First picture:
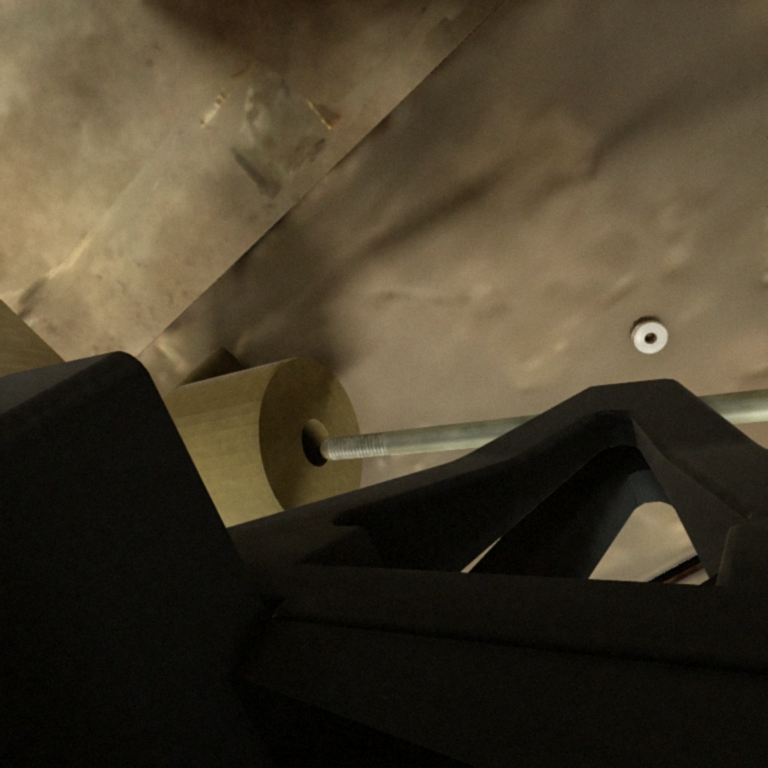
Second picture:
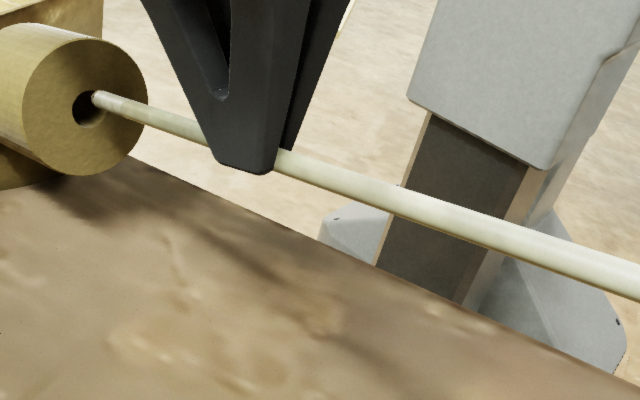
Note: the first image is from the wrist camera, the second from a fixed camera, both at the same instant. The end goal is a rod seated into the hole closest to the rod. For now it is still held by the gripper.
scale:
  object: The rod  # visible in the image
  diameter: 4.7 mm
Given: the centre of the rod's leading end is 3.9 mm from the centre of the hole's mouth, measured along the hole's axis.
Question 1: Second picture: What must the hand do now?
Tilt the rod's tail end 3° to the far side, pivoting on its leading end. Move the rod 3 mm toward the bottom of the picture. Then guide it straight in.
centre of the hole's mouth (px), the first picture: (316, 442)
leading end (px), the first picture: (323, 449)
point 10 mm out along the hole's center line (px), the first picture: (355, 436)
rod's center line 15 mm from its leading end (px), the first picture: (386, 443)
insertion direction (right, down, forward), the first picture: [-0.86, 0.18, 0.48]
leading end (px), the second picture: (96, 97)
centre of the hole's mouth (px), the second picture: (89, 109)
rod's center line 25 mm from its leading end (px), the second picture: (148, 115)
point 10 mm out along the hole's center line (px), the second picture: (110, 117)
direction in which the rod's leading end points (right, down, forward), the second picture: [-0.72, -0.27, 0.64]
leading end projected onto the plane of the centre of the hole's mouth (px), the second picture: (88, 94)
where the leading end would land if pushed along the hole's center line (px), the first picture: (307, 452)
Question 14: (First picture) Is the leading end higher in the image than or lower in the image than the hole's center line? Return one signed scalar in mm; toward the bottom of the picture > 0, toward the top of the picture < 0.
2
